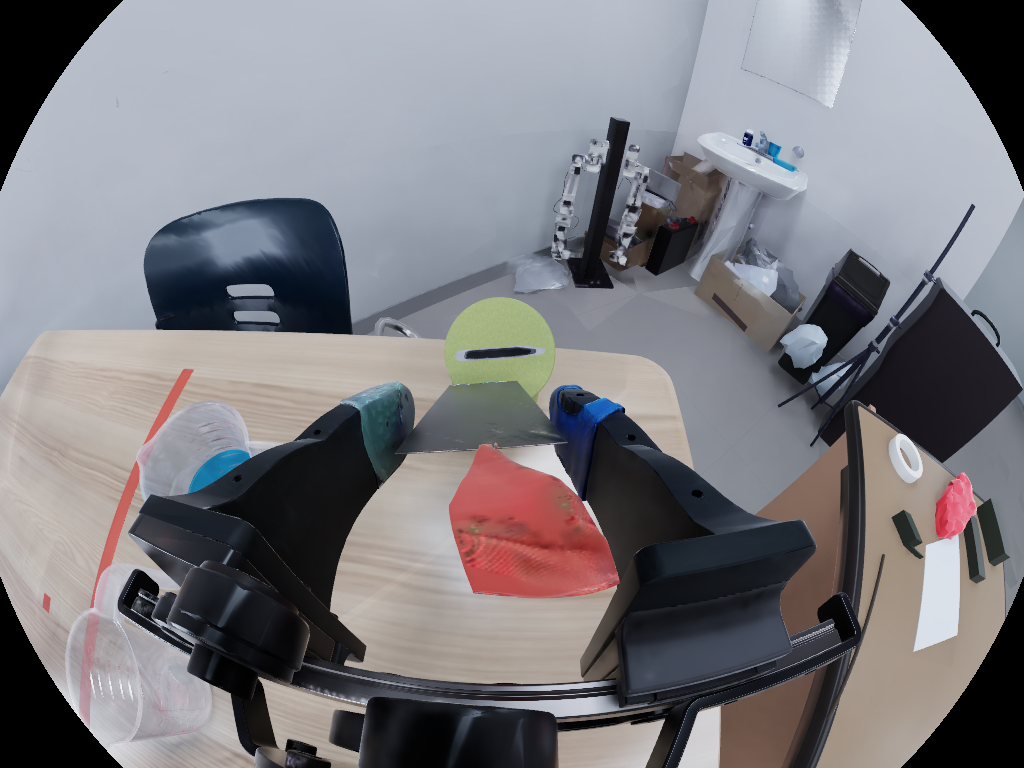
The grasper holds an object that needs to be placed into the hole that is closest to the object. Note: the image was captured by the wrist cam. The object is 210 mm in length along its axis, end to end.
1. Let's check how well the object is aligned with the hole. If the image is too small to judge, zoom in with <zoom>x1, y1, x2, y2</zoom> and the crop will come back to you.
<zoom>370, 290, 560, 480</zoom>
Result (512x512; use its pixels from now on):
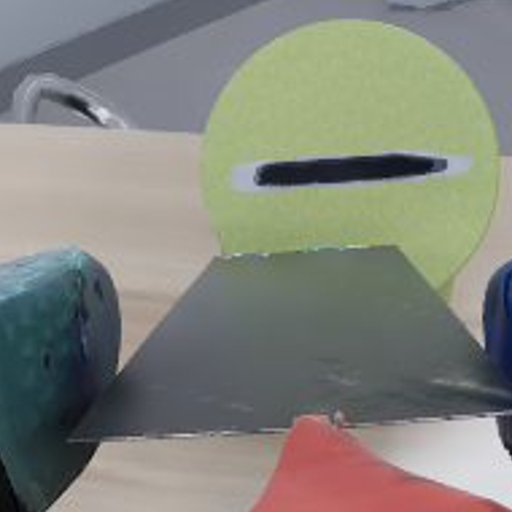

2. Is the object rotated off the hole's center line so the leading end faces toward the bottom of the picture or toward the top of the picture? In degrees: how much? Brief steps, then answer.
Leading end at [304, 251]
50 mm back along its center line: [309, 278]
If it were straight, that would be at [303, 274]
The difference has a component of 4.1 px toward the bottom of the picture
At about 5.24 px/mm, that's 4.1 / 5.24 = 0.8 mm
Its rear end leans asin(0.8 / 50) = 1° that way, so its leading end points toward the top of the picture
Answer: 1° up

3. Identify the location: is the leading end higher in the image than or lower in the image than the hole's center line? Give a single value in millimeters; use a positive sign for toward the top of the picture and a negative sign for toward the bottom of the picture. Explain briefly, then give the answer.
Leading end at [304, 251], hole at [351, 169]
Gap along the axis ≈ 16.4 mm
Pushed straight in, it lands at [304, 245]
Its miss has a component of 76.4 px toward the bottom of the picture
Scale that way ≈ 3.93 px/mm
Offset = 76.4 / 3.93 = 19.4 mm
Answer: -19.4

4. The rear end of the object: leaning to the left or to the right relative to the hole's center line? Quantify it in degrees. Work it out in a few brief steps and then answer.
Leading end at [304, 251]
50 mm back along its center line: [309, 278]
If it were straight, that would be at [303, 274]
The difference has a component of 6.0 px to the right
At about 5.26 px/mm, that's 6.0 / 5.26 = 1.1 mm
Its rear end leans asin(1.1 / 50) = 1° that way, so its leading end points to the left
Answer: 1° right
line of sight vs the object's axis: 6°
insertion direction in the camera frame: [-0.07, -0.09, 0.99]
